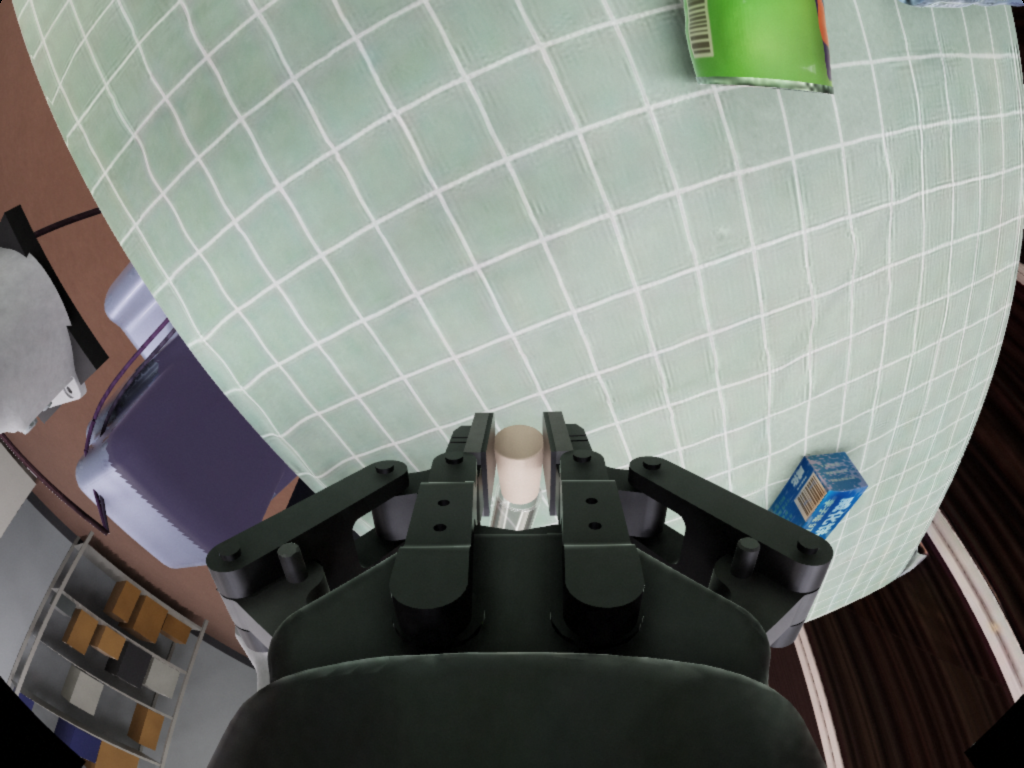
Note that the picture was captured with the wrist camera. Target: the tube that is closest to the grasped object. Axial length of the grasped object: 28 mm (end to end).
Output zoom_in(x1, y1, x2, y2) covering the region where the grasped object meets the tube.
zoom_in(460, 430, 570, 540)
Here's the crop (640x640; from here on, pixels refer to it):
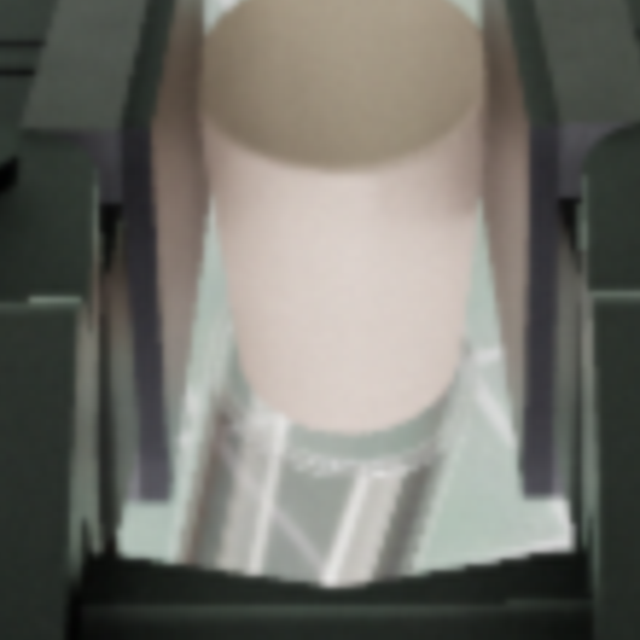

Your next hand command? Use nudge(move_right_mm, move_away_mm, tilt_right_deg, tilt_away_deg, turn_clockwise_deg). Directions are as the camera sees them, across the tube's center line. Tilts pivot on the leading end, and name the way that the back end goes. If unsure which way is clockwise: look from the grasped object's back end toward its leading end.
nudge(-0.2, 1.6, 10, 1, 0)
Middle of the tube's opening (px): (345, 360)
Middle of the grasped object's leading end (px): (350, 351)
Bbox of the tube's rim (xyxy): [225, 268, 463, 457]
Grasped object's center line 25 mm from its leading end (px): (343, 96)
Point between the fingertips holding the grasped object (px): (343, 83)
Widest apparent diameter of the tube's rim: 240 px
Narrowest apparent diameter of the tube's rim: 183 px
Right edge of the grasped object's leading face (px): (460, 366)
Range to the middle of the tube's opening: 18.4 cm
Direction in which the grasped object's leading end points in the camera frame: [0.03, 0.81, 0.59]
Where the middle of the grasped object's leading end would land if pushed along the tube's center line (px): (343, 377)
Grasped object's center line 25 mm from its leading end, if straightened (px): (413, 105)
